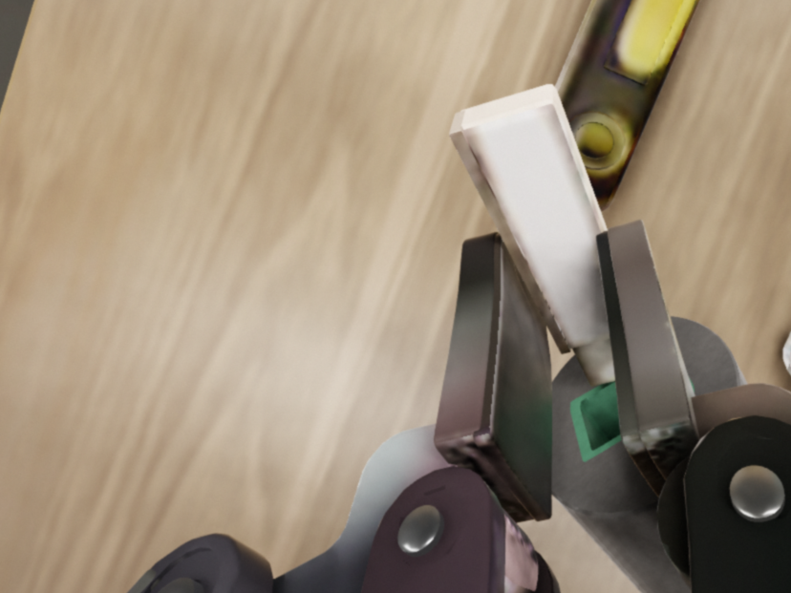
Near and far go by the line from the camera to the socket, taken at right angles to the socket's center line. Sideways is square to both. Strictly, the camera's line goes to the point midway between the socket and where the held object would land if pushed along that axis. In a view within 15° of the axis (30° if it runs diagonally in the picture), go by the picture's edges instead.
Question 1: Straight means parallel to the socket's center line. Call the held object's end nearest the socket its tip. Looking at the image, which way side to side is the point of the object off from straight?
Left

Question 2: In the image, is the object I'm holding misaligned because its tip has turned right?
No

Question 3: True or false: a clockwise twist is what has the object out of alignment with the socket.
True

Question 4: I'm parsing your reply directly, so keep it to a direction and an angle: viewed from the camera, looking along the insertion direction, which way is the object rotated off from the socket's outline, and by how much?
clockwise 12°

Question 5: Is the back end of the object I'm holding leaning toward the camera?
Yes.

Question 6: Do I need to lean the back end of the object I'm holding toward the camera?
No.

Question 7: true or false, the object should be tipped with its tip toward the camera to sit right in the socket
true

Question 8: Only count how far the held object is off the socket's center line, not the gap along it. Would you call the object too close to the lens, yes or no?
No

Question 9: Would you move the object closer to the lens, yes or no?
Yes
